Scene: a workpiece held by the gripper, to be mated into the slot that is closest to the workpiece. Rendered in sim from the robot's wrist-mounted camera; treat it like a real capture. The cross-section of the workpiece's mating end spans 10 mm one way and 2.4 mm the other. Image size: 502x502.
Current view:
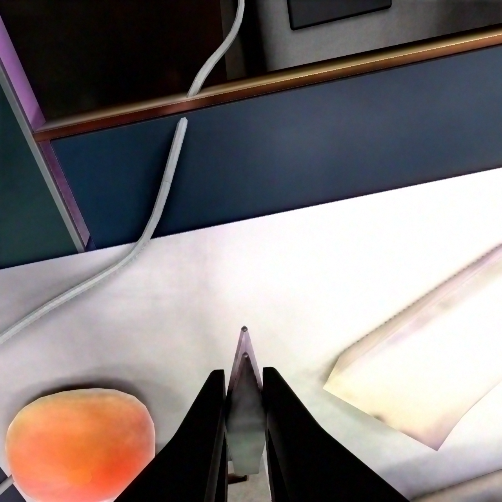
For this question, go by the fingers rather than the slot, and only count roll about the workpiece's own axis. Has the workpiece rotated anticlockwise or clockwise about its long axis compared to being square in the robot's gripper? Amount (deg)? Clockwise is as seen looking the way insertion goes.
clockwise, 1 degree
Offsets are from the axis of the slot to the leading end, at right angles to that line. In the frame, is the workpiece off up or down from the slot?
down
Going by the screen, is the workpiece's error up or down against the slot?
The error is down on the screen.
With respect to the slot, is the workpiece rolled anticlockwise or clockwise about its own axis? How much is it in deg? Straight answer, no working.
clockwise, 7 degrees
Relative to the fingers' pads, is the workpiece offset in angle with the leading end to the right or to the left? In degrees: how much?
0 degrees
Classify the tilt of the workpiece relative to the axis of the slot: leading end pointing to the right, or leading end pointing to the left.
right
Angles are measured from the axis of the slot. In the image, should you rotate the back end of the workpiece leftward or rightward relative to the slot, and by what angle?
Rightward, 2°
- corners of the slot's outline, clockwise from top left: (220, 475), (246, 470), (247, 480), (222, 485)
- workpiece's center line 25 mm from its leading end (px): (246, 460)
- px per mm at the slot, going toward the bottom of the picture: 2.5
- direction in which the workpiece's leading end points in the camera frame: [-0.01, 0.58, 0.81]
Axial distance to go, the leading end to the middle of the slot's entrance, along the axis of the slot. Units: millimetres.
Hard to tell from nearly end-on: about 22 to 45 mm. A side view would help.
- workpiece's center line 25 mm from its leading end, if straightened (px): (248, 460)
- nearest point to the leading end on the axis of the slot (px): (234, 467)
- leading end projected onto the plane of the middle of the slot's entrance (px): (245, 482)
